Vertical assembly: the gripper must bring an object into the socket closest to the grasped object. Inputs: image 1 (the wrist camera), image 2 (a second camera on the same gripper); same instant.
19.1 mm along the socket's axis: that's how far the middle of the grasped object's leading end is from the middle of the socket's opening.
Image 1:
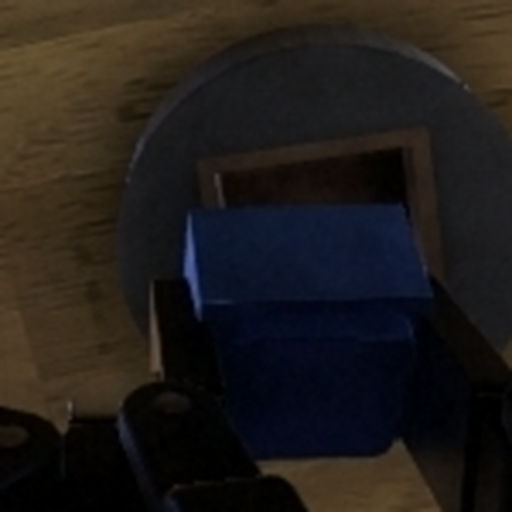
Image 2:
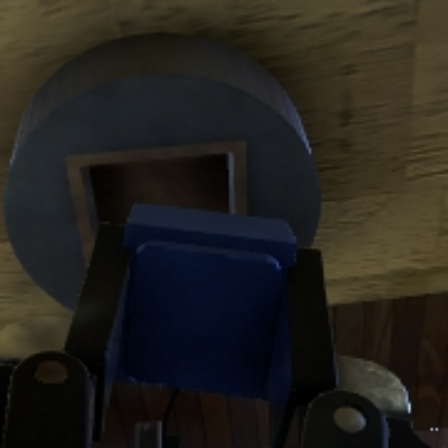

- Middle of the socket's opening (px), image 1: (325, 250)
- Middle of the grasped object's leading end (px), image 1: (285, 280)
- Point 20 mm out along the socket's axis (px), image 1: (336, 296)
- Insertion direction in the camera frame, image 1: [0.10, -0.25, 0.96]
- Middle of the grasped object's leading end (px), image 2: (201, 284)
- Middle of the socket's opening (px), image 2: (162, 221)
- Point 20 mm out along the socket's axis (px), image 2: (165, 278)
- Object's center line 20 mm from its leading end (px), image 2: (200, 316)
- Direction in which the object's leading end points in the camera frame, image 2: [0.07, -0.25, 0.96]
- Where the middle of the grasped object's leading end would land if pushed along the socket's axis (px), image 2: (195, 229)
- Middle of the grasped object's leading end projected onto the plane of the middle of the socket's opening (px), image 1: (279, 238)
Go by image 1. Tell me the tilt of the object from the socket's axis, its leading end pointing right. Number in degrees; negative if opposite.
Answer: -2
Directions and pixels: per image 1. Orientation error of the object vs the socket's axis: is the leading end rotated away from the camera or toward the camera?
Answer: Toward
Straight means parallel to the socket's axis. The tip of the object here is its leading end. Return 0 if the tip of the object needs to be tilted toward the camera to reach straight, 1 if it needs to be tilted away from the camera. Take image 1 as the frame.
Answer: 1
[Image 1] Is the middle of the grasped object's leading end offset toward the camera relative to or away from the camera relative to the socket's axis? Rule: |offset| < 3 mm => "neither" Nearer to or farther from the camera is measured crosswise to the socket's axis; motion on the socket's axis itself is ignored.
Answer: Toward
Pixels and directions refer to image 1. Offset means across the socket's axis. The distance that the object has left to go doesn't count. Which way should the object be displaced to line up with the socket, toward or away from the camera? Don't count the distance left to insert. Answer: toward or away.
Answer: away
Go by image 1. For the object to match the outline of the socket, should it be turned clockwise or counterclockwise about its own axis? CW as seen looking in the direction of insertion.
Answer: Counterclockwise
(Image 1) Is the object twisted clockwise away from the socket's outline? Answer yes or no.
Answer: Yes
